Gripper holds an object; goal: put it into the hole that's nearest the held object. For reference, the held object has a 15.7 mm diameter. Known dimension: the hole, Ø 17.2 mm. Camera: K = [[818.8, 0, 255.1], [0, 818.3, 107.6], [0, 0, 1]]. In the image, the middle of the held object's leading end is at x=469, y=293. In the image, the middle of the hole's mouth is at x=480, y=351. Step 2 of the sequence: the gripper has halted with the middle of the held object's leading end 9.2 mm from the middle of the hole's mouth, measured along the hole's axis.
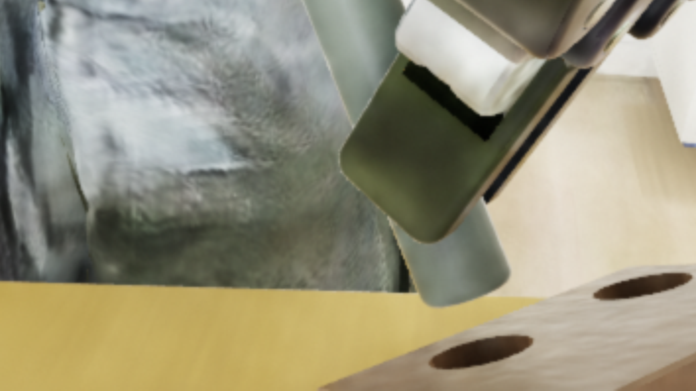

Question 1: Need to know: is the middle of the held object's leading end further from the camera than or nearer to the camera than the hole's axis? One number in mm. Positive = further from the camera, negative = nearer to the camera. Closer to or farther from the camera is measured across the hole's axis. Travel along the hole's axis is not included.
+1.7
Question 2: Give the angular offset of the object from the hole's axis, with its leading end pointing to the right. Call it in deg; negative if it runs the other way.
+5
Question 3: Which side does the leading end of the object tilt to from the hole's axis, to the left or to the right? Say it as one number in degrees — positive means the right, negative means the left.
+5
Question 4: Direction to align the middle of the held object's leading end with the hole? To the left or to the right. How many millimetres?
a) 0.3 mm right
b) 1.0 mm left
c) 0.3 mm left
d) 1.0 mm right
b
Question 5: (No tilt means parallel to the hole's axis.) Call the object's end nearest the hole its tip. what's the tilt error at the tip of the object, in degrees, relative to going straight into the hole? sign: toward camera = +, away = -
-2°
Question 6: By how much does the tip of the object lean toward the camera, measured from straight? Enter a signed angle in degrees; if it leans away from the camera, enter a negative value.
-2°
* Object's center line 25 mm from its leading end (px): x=413, y=153
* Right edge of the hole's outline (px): x=533, y=339
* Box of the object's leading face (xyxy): [425, 275, 514, 311]
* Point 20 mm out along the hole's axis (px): x=444, y=233
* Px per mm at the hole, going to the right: 6.2
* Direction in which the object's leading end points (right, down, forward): [0.36, 0.93, -0.10]
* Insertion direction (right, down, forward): [0.27, 0.96, -0.11]
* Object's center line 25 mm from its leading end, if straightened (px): x=425, y=149
